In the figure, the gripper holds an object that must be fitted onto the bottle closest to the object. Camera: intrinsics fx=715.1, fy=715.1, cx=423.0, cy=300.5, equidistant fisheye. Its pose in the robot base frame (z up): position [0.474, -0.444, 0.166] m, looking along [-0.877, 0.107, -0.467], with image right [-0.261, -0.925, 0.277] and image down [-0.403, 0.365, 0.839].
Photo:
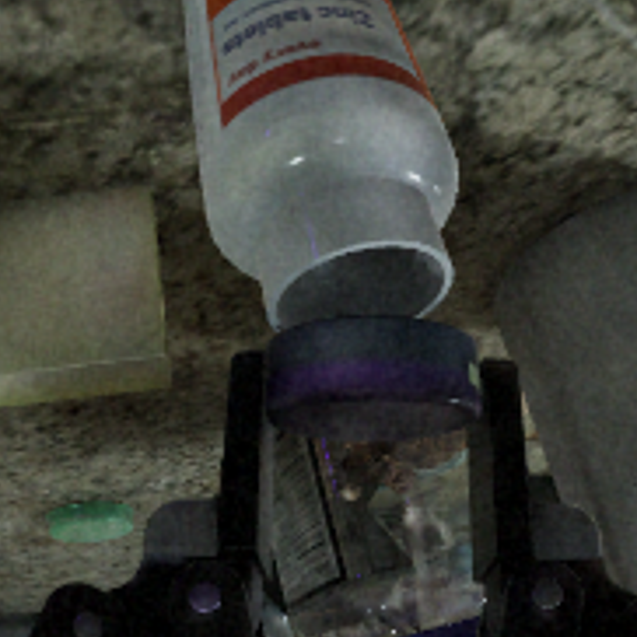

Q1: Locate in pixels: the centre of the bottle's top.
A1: (361, 298)
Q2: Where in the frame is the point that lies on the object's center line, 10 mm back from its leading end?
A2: (372, 403)
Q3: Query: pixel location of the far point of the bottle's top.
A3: (372, 339)
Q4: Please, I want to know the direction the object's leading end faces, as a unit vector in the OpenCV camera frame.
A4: [-0.03, -0.93, 0.37]
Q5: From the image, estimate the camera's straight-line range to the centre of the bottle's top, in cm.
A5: 12.7 cm
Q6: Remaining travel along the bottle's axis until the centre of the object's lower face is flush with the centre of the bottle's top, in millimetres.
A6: 5.8 mm
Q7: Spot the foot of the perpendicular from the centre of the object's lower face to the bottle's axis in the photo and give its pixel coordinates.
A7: (369, 326)
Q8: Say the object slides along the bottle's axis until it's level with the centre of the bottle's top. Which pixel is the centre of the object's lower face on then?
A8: (364, 324)
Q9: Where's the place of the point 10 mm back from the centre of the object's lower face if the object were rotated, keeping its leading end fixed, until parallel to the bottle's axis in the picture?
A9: (385, 399)
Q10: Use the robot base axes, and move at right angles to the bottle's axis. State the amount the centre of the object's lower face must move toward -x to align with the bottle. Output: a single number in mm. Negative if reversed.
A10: -9.4
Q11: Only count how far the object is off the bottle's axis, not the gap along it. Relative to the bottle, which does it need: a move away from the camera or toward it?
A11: toward
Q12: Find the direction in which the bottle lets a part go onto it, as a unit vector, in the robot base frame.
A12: [0.00, 0.00, -1.00]
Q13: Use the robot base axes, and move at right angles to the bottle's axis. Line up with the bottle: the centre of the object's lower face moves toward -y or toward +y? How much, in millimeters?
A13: 2.9 mm -y
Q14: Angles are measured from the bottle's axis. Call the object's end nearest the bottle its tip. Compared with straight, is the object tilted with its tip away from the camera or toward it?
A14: It's tilted with its tip toward the camera.
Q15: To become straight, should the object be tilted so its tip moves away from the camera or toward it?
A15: It should be tilted so its tip moves away from the camera.
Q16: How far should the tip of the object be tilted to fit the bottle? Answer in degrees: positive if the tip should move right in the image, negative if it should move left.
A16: -14°
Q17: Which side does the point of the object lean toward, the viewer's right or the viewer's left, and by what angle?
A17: The viewer's right, 14°
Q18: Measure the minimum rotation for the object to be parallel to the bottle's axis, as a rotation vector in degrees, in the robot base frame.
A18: [15, 3, 0]
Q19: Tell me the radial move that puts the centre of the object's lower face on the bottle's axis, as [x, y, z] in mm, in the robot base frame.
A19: [9.4, -2.9, 0.0]
